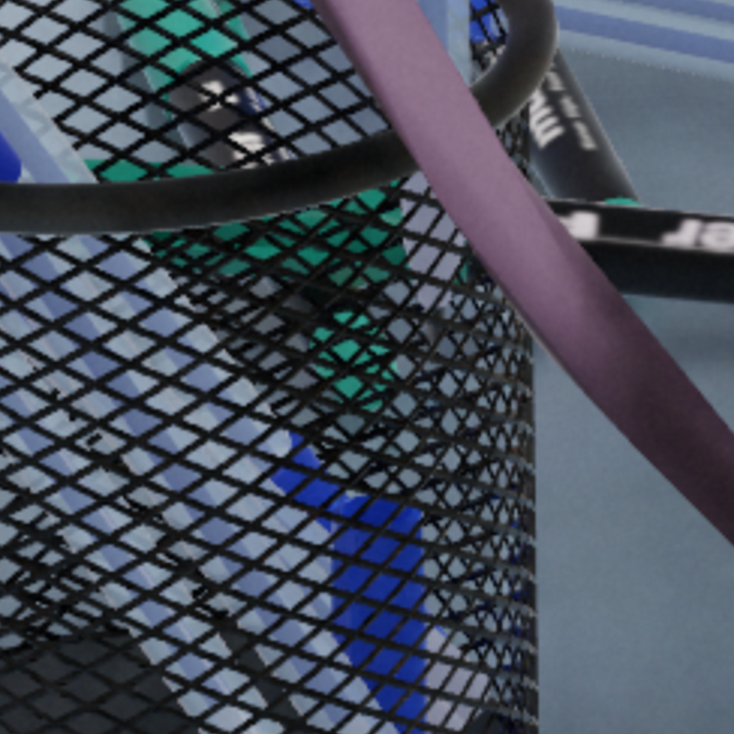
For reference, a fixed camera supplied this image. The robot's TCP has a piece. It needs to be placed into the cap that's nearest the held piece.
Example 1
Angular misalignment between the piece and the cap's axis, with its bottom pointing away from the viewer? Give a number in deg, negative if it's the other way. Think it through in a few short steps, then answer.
If it were straight, the piece would be seen about 66° from end-on
It's seen about 62° from end-on
Its back end leans 66 - 62 = 4° toward the viewer, so its bottom points away from the viewer
=> 4

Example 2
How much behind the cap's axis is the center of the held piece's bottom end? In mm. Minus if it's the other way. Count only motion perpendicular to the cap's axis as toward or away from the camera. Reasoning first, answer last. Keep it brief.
Bottom at (434,352), cap at (376,511)
Gap along the axis ≈ 16.3 mm
Pushed straight in, it lands at (438,493)
Its miss has a component of 16.0 px away from the viewer
Scale that way ≈ 4.11 px/mm
Offset = 16.0 / 4.11 = 3.9 mm
=> 3.9

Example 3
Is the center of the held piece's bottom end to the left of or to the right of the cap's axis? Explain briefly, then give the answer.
Bottom at (434,352), cap at (376,511)
Gap along the axis ≈ 16.3 mm
Pushed straight in, it lands at (438,493)
Its miss has a component of 62.3 px to the right
Scale that way ≈ 9.5 px/mm
Offset = 62.3 / 9.5 = 6.6 mm
=> right

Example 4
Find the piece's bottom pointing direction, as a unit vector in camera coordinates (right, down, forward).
[0.03, 0.86, 0.51]

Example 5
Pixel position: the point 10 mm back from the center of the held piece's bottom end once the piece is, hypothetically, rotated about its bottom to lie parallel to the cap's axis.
(431,264)
